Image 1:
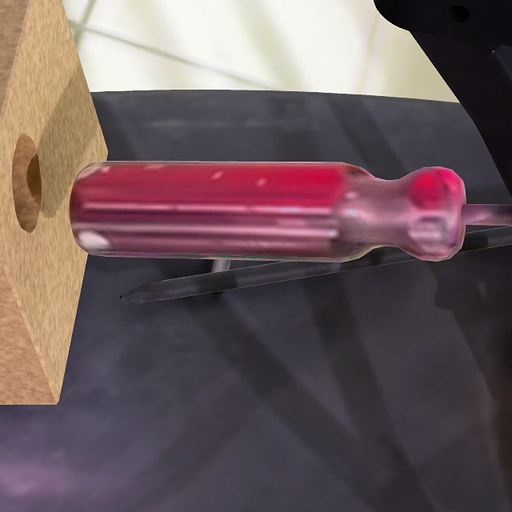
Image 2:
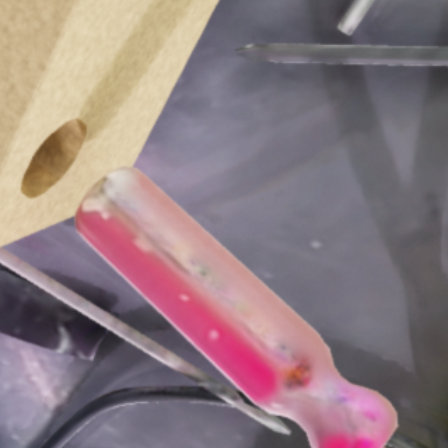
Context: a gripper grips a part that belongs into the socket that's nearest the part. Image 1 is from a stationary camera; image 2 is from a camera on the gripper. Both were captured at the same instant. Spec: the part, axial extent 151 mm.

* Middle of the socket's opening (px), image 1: (27,183)
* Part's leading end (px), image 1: (75,208)
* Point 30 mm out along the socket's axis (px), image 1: (193,177)
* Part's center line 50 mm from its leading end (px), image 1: (356,212)
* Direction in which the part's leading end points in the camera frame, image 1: [-0.93, -0.03, 0.37]
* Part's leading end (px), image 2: (95,189)
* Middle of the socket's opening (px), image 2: (54,158)
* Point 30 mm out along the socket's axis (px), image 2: (182,254)
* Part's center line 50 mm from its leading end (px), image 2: (297,378)
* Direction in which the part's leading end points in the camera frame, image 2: [-0.71, -0.64, 0.29]
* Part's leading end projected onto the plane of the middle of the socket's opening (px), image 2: (62,164)
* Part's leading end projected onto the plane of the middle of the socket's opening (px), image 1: (30,209)
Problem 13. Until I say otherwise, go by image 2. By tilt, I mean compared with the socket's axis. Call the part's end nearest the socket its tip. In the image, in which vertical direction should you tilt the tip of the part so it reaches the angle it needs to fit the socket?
Down
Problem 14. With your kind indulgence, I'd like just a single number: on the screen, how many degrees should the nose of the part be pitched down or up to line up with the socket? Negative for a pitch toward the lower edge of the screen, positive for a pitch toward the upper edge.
-6°
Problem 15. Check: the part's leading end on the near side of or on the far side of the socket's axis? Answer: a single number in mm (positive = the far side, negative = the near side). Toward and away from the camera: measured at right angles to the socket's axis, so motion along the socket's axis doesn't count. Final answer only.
5.0
